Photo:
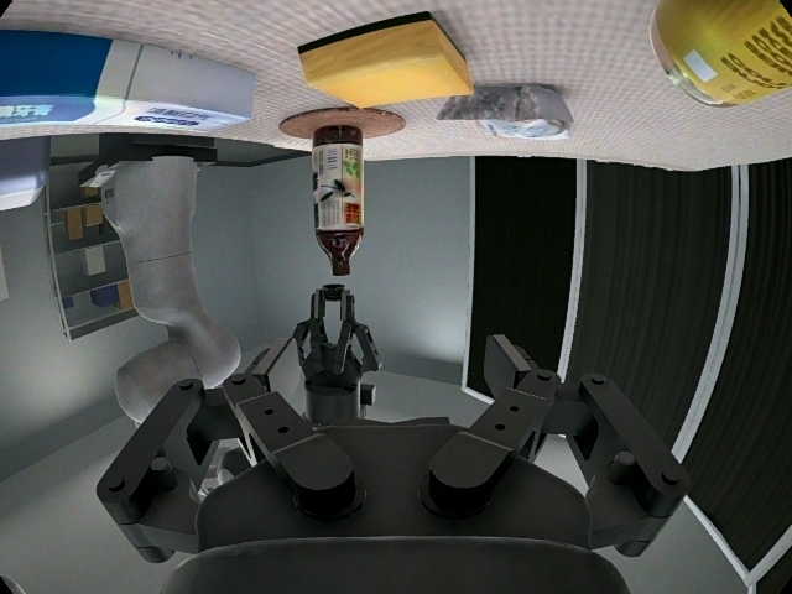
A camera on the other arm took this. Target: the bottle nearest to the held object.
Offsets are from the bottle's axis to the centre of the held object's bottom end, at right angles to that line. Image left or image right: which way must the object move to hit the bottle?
Image right

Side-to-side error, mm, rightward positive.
-11 mm
